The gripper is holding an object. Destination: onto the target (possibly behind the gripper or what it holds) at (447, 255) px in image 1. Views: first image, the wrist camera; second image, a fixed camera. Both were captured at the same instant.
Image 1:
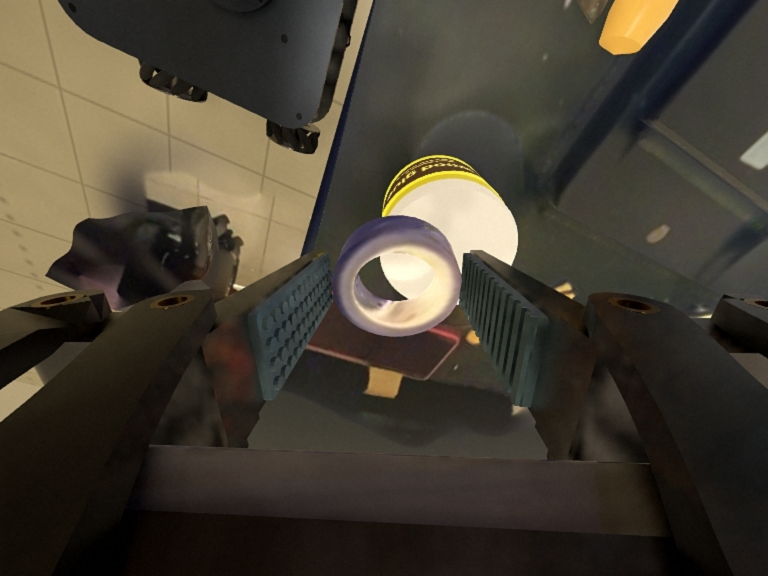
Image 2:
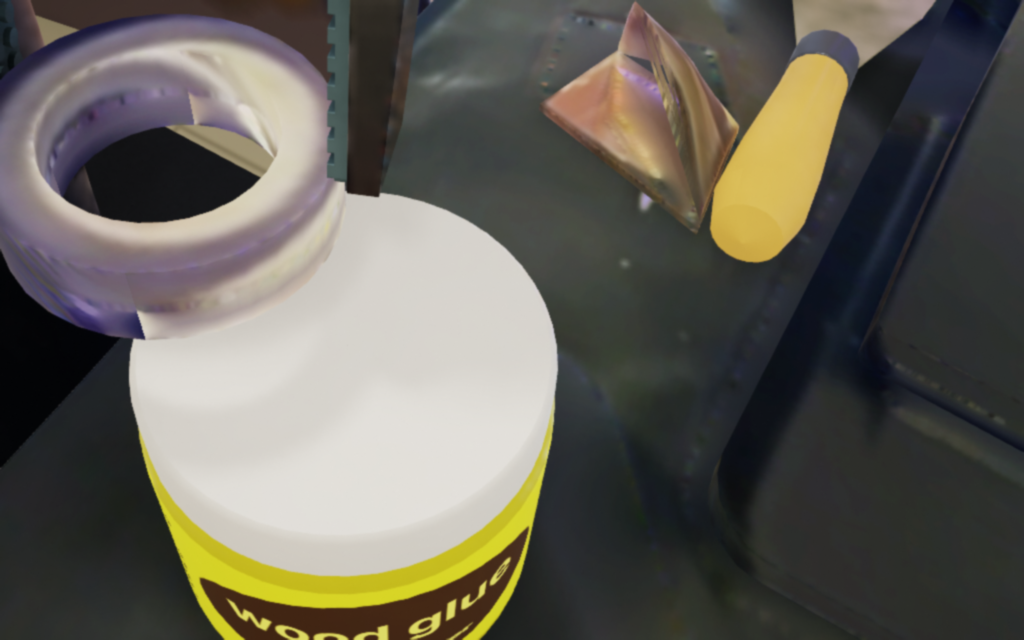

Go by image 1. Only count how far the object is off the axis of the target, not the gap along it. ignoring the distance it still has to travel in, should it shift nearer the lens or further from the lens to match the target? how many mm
further from the lens, 11.5 mm

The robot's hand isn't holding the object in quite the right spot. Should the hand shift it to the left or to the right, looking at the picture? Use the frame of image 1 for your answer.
It should shift it to the right.

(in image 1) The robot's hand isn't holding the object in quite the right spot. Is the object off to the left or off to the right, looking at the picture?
It's off to the left.

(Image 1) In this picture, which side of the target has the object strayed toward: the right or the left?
It has strayed toward the left.
